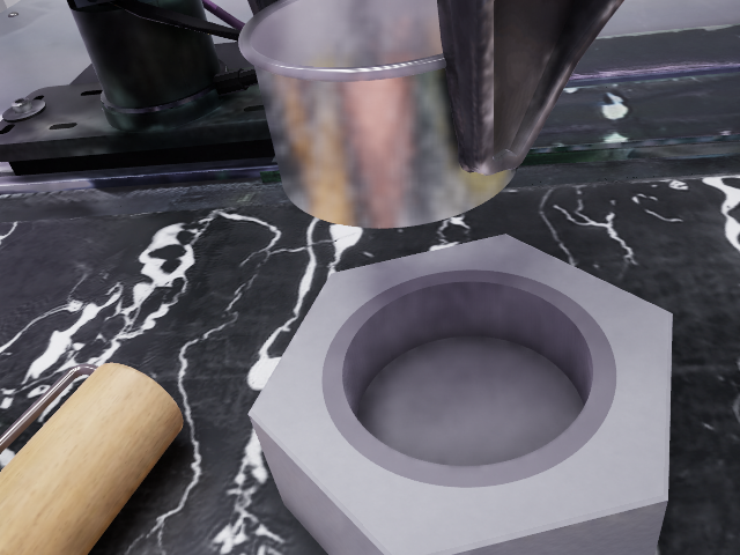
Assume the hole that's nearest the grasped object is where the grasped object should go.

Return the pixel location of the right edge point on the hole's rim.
(589, 349)
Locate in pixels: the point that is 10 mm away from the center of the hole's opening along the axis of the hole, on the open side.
(461, 331)
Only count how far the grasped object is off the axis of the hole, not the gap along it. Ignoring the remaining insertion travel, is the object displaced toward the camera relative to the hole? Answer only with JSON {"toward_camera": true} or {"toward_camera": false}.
{"toward_camera": false}
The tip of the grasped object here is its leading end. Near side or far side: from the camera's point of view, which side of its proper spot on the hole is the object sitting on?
Far side
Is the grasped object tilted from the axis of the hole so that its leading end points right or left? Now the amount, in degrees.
Left, 1°
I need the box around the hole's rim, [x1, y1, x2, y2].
[342, 282, 592, 466]
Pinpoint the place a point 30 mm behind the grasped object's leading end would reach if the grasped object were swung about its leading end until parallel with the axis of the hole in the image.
(382, 36)
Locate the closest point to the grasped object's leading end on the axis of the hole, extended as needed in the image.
(453, 228)
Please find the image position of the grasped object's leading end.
(398, 160)
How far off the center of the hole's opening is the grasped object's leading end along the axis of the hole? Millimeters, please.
39.4 mm
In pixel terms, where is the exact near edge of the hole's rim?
(478, 465)
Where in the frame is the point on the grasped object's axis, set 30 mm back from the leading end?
(384, 35)
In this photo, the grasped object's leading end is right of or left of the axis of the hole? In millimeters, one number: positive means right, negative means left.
-10.4
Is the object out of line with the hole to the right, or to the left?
left
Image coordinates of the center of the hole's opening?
(463, 361)
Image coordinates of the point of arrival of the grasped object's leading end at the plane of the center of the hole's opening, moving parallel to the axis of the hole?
(414, 284)
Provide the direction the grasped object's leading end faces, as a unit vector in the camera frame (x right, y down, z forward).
[0.12, 0.77, 0.62]
